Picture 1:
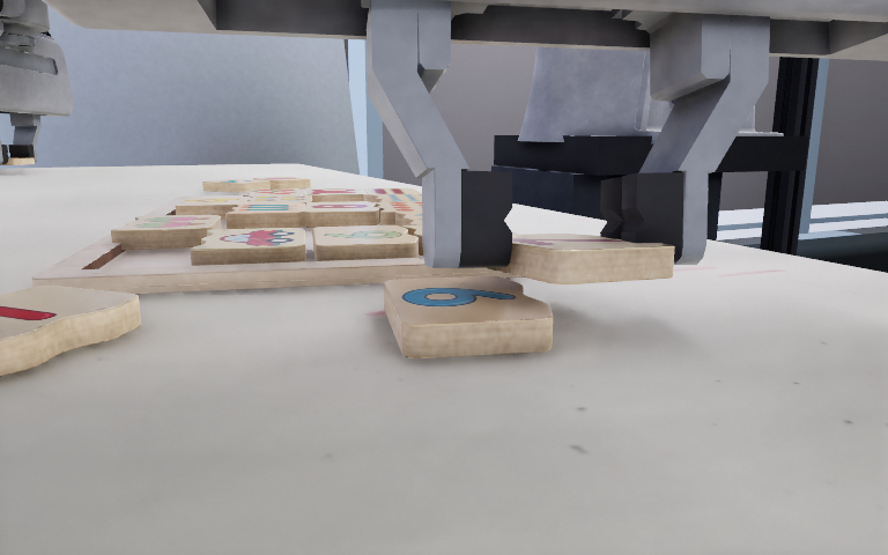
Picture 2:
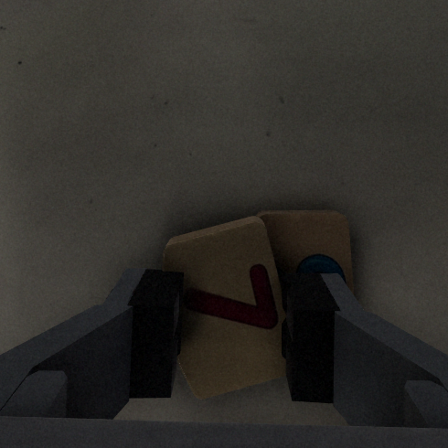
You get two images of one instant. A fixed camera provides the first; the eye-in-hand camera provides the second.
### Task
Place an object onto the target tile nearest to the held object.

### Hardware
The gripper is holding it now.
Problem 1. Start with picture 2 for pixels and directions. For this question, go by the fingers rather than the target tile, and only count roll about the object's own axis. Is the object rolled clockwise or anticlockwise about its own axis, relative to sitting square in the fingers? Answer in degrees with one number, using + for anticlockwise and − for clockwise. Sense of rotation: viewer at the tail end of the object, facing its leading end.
+16

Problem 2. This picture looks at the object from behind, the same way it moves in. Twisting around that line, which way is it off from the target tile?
Counterclockwise.

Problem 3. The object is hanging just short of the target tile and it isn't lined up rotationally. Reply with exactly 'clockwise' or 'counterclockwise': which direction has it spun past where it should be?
counterclockwise

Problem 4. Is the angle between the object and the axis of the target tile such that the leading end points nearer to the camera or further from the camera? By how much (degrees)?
nearer, 4 degrees

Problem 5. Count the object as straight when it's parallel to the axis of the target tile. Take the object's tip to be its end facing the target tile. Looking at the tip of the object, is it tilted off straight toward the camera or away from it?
Toward

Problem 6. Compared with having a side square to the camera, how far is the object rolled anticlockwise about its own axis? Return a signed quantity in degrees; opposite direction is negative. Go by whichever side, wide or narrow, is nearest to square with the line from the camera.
+15

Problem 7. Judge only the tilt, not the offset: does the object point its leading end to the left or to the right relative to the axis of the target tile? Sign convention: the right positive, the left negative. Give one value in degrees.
+2

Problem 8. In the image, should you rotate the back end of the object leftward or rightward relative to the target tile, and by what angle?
Rightward, 2°
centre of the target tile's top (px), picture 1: (463, 296)
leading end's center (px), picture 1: (566, 269)
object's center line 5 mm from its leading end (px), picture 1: (567, 244)
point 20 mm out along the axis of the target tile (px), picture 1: (464, 191)
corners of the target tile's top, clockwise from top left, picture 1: (381, 279), (508, 274), (567, 317), (402, 326)
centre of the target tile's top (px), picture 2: (303, 281)
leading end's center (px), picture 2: (226, 295)
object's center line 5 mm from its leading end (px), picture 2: (226, 306)
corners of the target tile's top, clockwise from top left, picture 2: (250, 213), (348, 212), (359, 354), (253, 357)
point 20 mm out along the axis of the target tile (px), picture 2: (327, 319)
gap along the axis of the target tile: 4 mm
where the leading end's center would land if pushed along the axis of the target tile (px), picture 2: (226, 289)
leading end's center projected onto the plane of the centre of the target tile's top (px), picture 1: (565, 290)

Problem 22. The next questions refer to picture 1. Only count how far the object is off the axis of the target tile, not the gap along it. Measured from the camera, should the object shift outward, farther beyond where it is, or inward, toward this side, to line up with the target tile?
Inward
